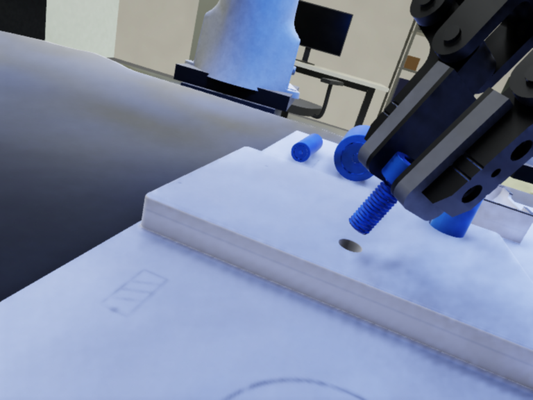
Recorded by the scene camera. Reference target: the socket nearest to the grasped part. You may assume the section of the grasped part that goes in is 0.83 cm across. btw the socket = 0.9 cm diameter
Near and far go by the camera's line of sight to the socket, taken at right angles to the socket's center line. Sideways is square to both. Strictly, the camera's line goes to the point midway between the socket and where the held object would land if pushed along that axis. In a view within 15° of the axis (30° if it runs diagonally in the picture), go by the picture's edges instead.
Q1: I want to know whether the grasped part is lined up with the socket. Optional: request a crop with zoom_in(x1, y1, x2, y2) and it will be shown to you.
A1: zoom_in(290, 120, 430, 260)
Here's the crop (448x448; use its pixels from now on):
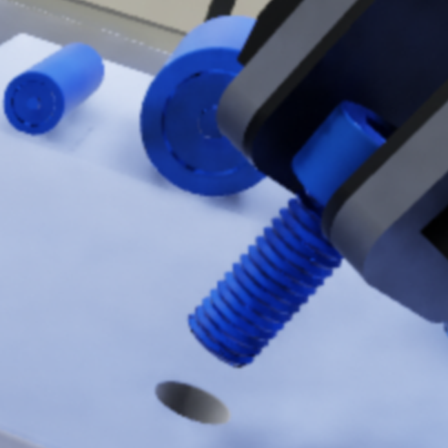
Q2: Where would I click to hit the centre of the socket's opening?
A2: [192, 401]
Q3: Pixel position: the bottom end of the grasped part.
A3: [216, 342]
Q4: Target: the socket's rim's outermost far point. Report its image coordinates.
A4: [198, 387]
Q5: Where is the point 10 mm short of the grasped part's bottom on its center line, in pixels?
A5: [276, 276]
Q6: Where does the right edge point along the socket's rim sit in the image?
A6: [230, 416]
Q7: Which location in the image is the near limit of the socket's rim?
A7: [186, 417]
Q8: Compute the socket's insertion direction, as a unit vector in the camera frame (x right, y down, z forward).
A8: [-0.25, 0.89, 0.38]
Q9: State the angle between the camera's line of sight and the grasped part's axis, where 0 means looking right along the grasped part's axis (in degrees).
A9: 68
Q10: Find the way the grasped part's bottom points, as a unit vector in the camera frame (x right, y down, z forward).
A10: [-0.51, 0.73, 0.46]
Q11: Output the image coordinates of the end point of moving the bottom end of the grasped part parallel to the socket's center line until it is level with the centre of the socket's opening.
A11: [184, 423]
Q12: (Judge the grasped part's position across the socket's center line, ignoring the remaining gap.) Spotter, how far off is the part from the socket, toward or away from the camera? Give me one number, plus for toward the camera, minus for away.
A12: +6.2 mm
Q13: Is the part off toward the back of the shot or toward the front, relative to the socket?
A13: Toward the front
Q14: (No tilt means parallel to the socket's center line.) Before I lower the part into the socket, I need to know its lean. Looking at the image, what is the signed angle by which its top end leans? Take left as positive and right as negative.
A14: -18°
